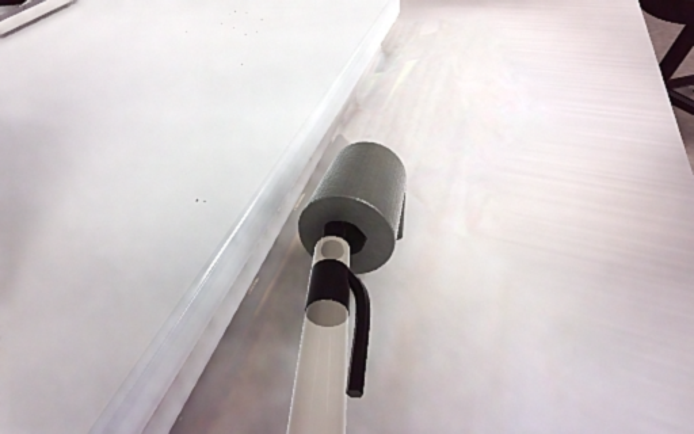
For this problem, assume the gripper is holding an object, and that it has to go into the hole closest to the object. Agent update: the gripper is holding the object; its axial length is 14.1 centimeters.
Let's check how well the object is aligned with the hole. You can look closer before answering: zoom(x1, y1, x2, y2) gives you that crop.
zoom(240, 160, 420, 340)
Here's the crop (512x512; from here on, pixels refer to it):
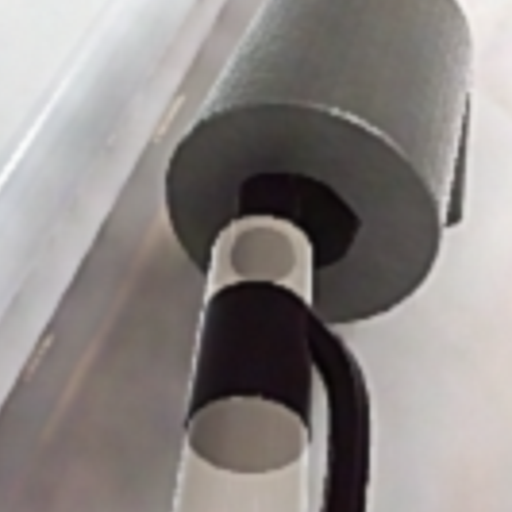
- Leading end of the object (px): [268, 195]
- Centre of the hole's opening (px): [298, 222]
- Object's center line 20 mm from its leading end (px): [256, 320]
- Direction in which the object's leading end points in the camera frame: [0.03, -0.59, 0.80]
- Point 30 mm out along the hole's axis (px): [224, 421]
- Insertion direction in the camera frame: [0.23, -0.57, 0.79]
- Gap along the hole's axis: 1 mm
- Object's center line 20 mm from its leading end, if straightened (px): [216, 316]
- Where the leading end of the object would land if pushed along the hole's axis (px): [271, 188]

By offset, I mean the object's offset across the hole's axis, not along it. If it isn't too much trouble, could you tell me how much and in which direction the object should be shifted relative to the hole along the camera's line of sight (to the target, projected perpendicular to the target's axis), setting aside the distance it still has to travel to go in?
3 mm away from the camera

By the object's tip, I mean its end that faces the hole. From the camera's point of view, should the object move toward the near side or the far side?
Toward the far side.

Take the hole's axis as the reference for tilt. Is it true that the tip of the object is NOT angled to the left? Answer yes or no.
no
